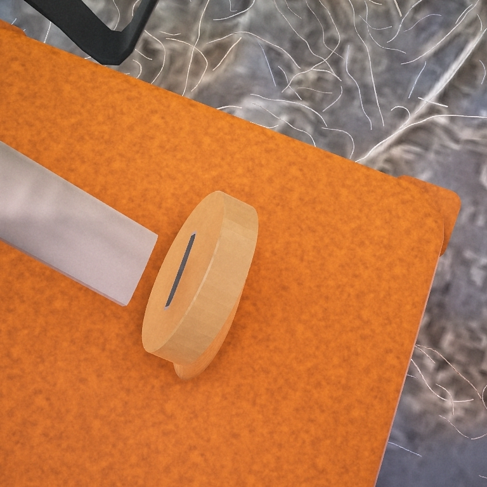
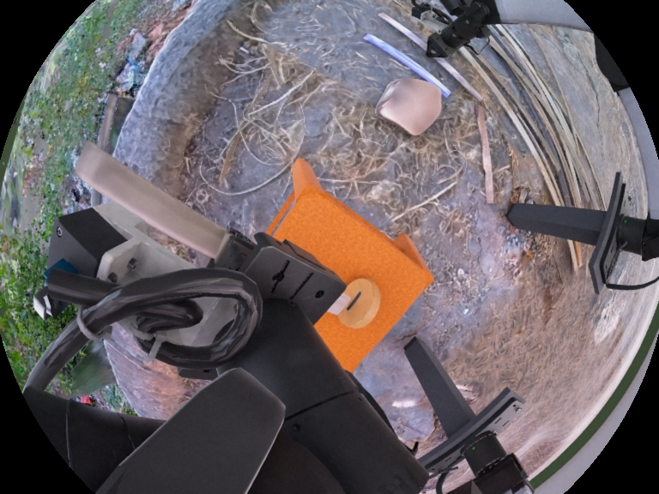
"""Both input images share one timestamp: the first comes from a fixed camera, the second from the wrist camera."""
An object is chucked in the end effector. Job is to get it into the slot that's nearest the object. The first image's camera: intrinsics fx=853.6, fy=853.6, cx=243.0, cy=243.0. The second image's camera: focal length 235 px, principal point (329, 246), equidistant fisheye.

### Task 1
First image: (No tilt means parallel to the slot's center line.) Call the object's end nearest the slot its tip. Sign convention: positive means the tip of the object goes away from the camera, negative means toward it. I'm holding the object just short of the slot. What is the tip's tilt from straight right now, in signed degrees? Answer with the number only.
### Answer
7.2

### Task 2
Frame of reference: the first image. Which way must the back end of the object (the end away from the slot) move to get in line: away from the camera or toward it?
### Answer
Away from the camera

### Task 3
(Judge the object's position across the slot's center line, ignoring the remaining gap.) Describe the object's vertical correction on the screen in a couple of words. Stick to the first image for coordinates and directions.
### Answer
Move it up

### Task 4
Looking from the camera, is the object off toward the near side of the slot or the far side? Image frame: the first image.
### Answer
Near side

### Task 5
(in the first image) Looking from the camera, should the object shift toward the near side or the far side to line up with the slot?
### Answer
Far side

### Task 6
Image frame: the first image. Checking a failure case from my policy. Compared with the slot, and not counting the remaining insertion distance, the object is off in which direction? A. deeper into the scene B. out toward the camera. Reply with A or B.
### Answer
B

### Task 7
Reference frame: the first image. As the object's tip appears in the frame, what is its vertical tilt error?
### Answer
Tip tilted down

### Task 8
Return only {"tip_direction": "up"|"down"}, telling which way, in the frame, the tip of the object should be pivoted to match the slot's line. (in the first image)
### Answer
{"tip_direction": "up"}

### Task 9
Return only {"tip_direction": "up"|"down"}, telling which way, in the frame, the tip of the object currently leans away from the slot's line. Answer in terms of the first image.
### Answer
{"tip_direction": "down"}
